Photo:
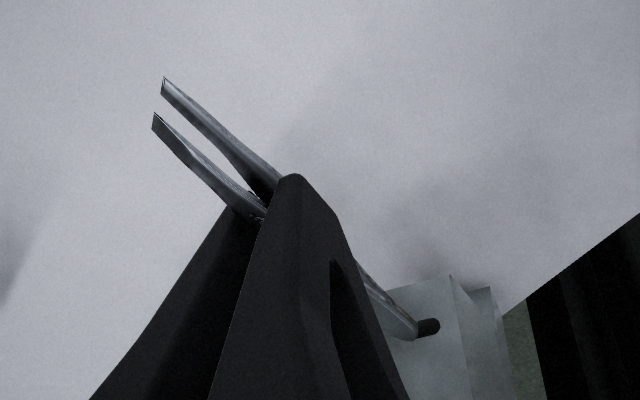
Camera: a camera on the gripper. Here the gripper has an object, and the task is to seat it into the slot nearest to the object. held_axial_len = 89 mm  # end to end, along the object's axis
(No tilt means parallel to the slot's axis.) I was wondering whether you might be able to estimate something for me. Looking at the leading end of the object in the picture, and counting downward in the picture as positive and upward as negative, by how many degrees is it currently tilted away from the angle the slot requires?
+6.5°
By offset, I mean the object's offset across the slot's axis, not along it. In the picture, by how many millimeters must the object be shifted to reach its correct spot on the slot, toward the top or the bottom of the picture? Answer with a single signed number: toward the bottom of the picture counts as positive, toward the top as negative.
-2 mm
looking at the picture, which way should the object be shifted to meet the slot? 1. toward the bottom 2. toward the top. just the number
2
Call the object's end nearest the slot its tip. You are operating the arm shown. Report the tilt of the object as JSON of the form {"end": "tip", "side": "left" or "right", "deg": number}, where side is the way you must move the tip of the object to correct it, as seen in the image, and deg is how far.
{"end": "tip", "side": "left", "deg": 3.7}
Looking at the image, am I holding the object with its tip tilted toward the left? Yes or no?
No
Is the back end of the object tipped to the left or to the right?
left
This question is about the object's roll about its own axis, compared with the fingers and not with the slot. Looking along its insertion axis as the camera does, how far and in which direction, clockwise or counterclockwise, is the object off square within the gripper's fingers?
It's 7.9° clockwise off square in the fingers.
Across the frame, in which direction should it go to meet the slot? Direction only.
right
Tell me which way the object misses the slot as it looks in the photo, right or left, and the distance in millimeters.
Left, 2 millimeters
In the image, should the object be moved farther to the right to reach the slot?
Yes
